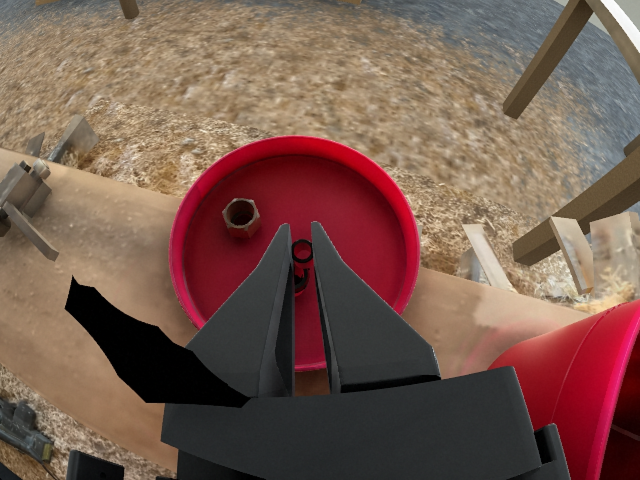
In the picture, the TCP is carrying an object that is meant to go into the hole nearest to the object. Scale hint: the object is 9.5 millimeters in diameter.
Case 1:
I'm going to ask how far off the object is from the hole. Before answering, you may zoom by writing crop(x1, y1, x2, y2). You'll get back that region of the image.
crop(250, 210, 350, 310)
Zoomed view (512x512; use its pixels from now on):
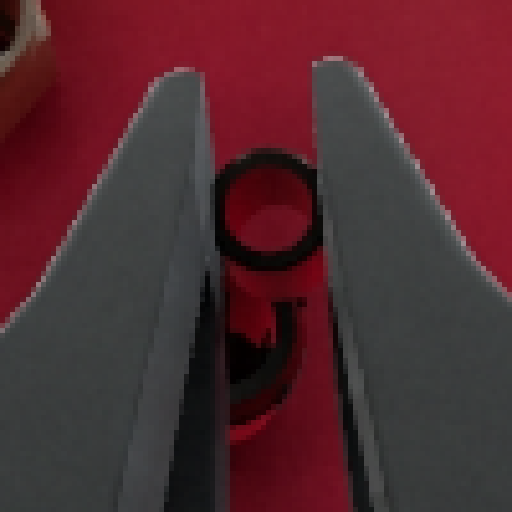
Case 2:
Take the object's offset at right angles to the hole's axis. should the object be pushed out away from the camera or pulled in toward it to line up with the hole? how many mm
pulled in toward the camera, 6.7 mm
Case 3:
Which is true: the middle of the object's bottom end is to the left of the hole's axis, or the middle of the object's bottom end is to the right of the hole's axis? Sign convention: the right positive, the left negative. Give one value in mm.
5.0
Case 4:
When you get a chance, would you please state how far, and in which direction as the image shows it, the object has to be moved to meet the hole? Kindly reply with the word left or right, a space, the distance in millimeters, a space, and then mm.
left 5.0 mm
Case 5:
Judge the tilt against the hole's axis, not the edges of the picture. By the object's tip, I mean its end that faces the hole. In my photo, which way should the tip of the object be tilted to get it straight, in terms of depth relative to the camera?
Toward the camera
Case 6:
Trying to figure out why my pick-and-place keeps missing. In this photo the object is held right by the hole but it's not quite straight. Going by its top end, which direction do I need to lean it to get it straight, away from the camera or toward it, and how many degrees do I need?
Away from the camera, 9°
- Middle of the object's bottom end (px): (278, 244)
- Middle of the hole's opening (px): (214, 327)
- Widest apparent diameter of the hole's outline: 122 px
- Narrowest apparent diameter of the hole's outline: 116 px
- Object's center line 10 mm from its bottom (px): (272, 221)
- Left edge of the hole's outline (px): (153, 324)
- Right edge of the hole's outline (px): (276, 329)
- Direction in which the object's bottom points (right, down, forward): [0.00, 0.23, 0.97]
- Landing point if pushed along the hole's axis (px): (277, 253)
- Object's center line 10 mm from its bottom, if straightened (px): (281, 203)
